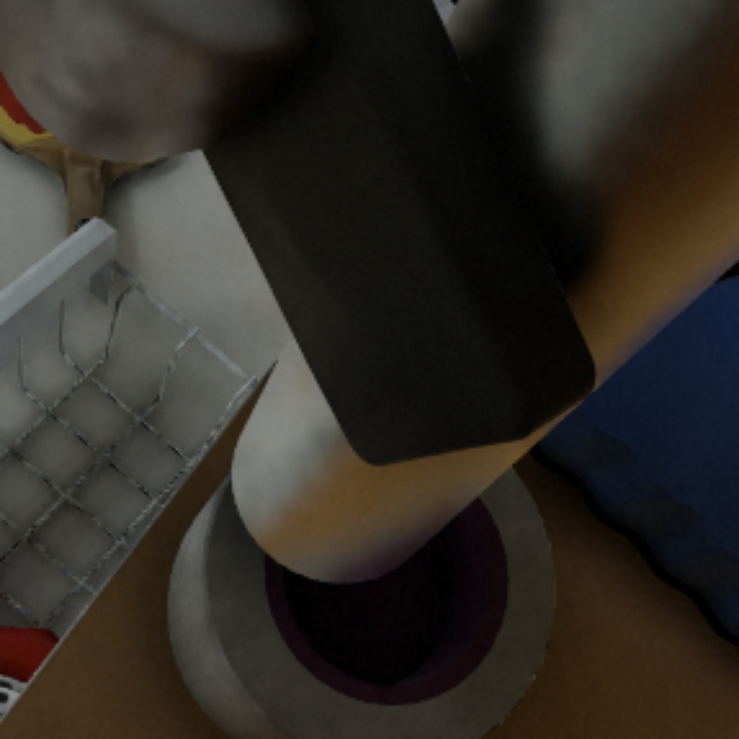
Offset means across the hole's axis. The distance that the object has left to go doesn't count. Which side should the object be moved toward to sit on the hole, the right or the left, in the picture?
right

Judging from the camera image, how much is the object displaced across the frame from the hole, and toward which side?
11.7 mm toward the left

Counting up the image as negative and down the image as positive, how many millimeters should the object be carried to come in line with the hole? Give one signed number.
+8.0 mm

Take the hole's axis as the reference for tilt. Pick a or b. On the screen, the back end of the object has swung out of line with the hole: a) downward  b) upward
b

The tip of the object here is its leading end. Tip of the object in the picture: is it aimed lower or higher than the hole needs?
lower

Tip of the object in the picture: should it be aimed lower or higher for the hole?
higher
